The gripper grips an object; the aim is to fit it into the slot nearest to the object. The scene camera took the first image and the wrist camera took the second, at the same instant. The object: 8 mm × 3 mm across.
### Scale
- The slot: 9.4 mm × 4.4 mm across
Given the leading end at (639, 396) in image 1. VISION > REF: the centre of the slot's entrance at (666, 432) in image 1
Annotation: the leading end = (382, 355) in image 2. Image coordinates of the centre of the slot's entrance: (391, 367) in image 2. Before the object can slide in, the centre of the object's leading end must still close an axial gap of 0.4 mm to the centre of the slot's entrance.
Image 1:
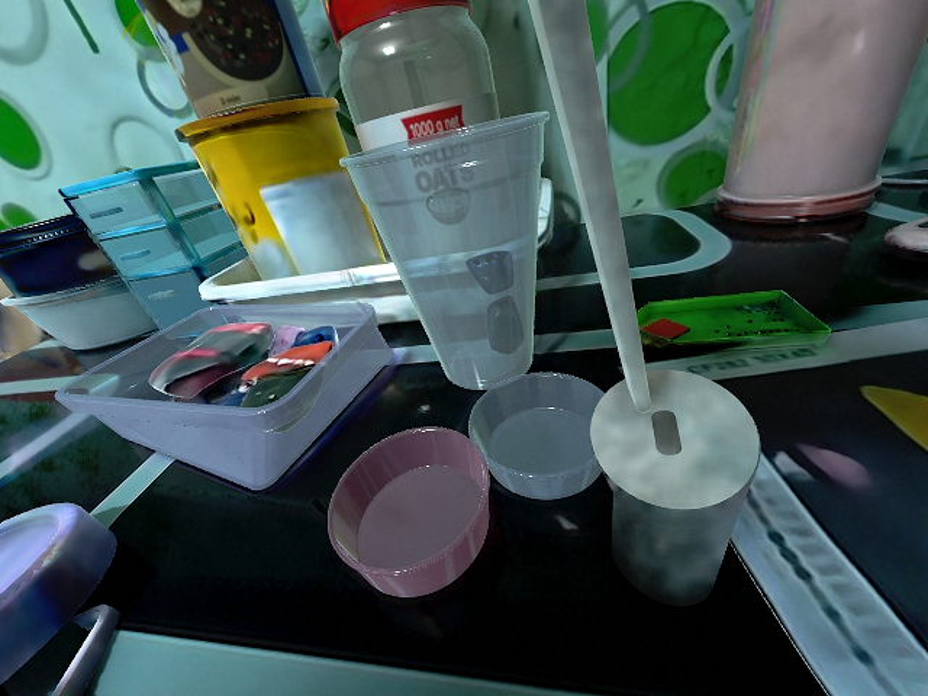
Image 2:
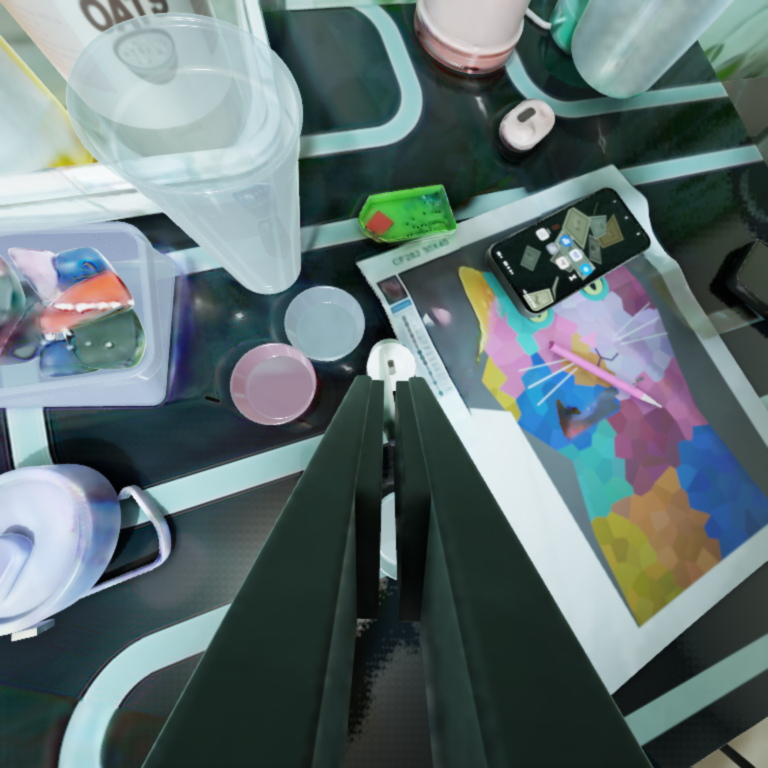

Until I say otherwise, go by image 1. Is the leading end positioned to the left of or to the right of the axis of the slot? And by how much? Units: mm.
left, 3.8 mm

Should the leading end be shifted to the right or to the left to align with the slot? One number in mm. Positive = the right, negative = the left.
3.8

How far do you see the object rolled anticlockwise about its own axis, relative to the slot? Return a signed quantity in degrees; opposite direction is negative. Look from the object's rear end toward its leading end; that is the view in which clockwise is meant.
12

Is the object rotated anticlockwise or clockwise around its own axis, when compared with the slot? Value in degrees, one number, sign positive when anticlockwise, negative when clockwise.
12

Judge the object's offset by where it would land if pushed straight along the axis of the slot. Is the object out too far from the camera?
Yes

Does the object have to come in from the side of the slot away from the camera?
Yes

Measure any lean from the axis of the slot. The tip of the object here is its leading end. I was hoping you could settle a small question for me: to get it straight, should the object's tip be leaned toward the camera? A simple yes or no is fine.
Yes

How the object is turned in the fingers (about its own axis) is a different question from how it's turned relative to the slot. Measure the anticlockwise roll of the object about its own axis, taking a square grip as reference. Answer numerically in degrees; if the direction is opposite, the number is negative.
22
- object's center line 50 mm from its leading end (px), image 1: (600, 215)
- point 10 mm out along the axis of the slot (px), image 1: (663, 410)
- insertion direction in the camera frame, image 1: [0.44, 0.56, 0.70]
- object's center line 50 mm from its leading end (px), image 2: (384, 374)
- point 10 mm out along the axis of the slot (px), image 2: (392, 370)
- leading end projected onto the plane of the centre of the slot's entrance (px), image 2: (382, 355)
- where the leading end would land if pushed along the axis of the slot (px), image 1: (639, 397)

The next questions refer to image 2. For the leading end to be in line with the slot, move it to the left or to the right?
right
